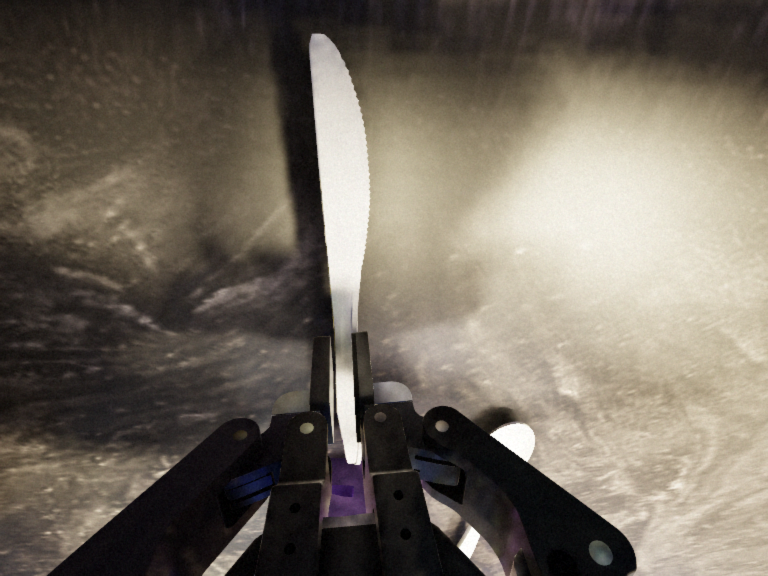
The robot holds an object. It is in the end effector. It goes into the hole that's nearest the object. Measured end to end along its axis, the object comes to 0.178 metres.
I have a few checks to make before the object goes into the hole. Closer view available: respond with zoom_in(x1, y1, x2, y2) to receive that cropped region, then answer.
zoom_in(280, 400, 400, 520)
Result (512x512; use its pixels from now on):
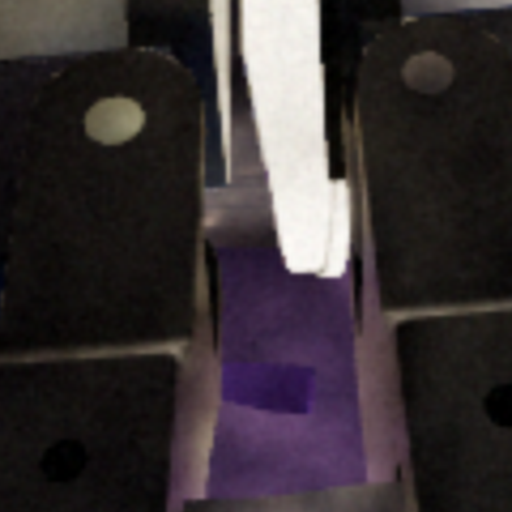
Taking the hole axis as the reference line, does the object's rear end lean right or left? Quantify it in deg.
left, 8°
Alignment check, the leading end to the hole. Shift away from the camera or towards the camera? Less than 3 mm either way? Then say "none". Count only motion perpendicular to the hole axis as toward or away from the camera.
none
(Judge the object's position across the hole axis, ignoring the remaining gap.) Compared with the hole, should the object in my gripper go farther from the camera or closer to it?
It should go closer to the camera.
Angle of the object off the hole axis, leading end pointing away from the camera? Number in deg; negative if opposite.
2
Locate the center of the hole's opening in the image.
(259, 388)
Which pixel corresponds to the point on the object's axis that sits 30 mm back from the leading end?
(306, 76)
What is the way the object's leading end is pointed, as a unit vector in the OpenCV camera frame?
[-0.01, 0.88, 0.48]
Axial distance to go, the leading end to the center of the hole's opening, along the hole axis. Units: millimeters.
19.3 mm
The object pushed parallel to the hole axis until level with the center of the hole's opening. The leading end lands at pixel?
(297, 376)
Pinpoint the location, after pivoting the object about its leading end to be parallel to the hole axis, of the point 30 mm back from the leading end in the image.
(347, 73)
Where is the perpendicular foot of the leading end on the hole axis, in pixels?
(276, 277)
